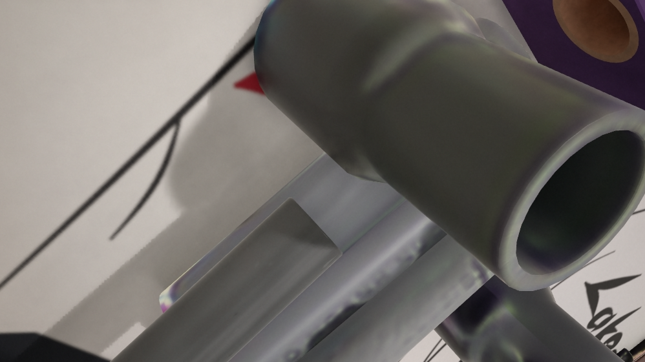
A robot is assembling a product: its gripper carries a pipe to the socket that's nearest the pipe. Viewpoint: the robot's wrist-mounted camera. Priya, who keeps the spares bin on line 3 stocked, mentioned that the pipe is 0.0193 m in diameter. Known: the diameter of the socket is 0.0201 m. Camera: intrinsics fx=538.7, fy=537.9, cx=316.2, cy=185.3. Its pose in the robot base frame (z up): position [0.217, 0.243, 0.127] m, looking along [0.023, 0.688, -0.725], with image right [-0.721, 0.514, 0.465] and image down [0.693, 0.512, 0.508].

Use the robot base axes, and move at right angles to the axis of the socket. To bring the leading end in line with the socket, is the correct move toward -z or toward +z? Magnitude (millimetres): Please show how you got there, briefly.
Move toward the bottom of the picture ≈ 7.0 mm, along [0.05, 0.67, 0.74]
Move away from the viewer ≈ -2.8 mm, along [0.05, 0.74, -0.67]
z: 7.0 × 0.74 + -2.8 × -0.67 = 7.1 mm
So: +z, 7.1 mm
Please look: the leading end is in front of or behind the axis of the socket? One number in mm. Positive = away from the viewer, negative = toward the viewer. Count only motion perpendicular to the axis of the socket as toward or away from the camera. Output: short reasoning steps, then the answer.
Leading end at (316, 224), socket at (593, 22)
Gap along the axis ≈ 83.5 mm
Pushed straight in, it lands at (568, 6)
Its miss has a component of 6.7 px away from the viewer
Scale that way ≈ 2.43 px/mm
Offset = 6.7 / 2.43 = 2.8 mm
So: 2.8
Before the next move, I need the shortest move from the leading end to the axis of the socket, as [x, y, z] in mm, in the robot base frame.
[0.2, 2.6, 7.1]
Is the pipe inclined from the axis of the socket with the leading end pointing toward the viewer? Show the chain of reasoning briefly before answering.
Leading end at (316, 224)
30 mm back along its center line: (226, 308)
If it were straight, that would be at (224, 305)
The difference has a component of 1.0 px toward the viewer
At about 1.02 px/mm, that's 1.0 / 1.02 = 1.0 mm
Its rear end leans asin(1.0 / 30) = 2° that way, so its leading end points away from the viewer
So: No
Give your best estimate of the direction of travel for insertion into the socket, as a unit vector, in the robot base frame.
[-1.00, 0.07, 0.00]
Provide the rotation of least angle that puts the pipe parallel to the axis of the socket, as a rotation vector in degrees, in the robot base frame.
[0, 3, 0]
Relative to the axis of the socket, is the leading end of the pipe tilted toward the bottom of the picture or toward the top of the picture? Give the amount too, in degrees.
Up, 2 deg
